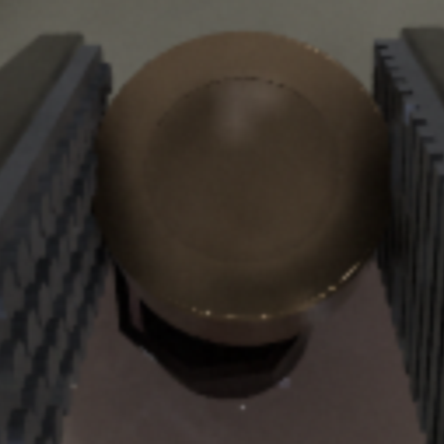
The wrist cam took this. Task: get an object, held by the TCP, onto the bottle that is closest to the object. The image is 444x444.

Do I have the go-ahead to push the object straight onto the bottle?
Not yet. Shift the object 3.2 mm left and 6.5 mm down in the image. Then push it straight on.
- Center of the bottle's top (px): (216, 276)
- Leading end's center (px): (245, 213)
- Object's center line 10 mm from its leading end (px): (243, 183)
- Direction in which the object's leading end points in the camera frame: [0.00, 0.24, 0.97]
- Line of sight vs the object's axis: 17°
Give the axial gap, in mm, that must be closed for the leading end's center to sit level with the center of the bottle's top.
Hard to tell when looking along the axis: probably 0 to 6 mm. A side view would help.
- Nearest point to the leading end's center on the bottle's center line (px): (215, 272)
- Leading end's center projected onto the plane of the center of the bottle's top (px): (246, 217)
